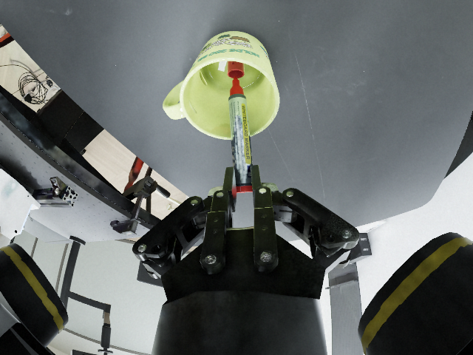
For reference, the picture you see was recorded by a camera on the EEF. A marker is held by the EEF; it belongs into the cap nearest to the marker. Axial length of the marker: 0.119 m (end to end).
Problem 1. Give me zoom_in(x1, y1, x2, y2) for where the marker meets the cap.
zoom_in(190, 10, 290, 110)
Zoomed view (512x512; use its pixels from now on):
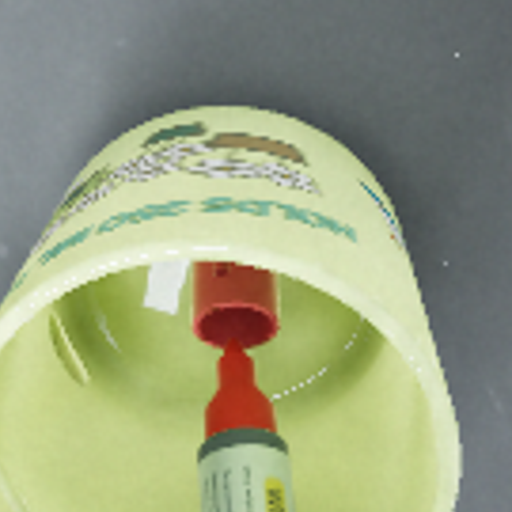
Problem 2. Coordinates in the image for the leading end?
(232,337)
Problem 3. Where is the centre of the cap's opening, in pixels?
(235,327)
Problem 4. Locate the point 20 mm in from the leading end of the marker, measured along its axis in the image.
(240,420)
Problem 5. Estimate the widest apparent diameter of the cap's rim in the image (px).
75
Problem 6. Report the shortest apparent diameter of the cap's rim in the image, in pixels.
40
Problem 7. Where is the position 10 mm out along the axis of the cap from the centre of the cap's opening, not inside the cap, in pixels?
(236,367)
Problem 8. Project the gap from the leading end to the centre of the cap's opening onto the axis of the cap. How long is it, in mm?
2 mm
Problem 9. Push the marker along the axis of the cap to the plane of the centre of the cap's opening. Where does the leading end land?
(232,331)
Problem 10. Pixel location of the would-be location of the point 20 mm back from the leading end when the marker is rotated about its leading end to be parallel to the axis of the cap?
(234,420)
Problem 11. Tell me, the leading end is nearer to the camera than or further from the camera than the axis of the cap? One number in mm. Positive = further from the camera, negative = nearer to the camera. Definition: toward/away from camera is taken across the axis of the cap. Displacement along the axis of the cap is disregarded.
2
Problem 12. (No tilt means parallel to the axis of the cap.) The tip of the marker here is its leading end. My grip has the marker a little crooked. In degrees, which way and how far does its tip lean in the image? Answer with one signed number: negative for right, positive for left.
3°
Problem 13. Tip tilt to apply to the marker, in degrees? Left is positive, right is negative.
-3°
